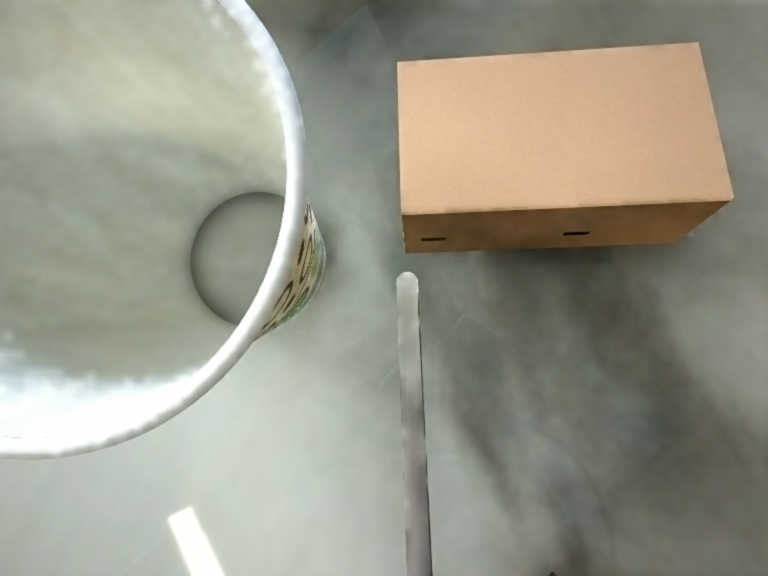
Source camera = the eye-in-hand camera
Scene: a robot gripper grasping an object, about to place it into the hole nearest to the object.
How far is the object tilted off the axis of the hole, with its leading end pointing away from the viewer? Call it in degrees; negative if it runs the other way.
1
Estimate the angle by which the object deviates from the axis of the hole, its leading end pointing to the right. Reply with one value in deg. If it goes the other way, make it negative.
-1
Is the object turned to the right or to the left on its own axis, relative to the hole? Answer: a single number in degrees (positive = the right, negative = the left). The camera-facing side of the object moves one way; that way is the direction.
-16
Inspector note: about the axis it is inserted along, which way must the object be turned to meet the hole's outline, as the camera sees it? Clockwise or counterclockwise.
clockwise
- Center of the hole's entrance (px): [433, 239]
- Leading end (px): [406, 272]
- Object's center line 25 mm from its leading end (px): [410, 357]
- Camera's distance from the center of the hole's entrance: 15.2 cm
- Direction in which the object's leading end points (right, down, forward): [-0.03, -0.96, 0.29]
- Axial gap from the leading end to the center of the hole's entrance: 9.9 mm
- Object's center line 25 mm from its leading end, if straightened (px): [408, 357]
